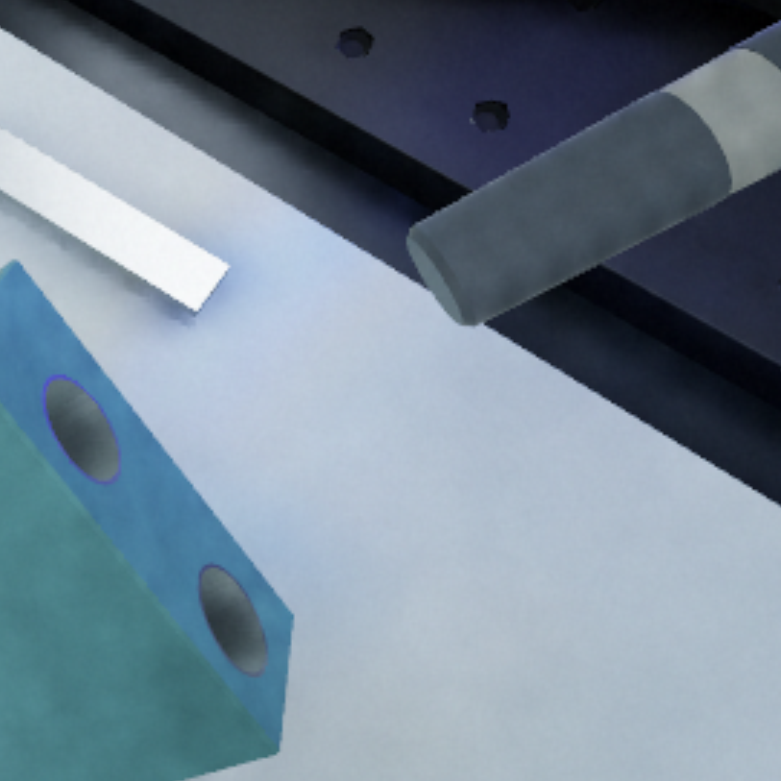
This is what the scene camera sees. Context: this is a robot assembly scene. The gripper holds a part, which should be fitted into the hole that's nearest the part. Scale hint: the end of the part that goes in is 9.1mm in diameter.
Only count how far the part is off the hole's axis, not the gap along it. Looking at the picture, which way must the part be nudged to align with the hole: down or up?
Up
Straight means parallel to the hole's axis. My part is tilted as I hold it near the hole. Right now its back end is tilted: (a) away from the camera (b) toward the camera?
a
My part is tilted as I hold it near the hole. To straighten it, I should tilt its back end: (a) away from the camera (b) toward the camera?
b
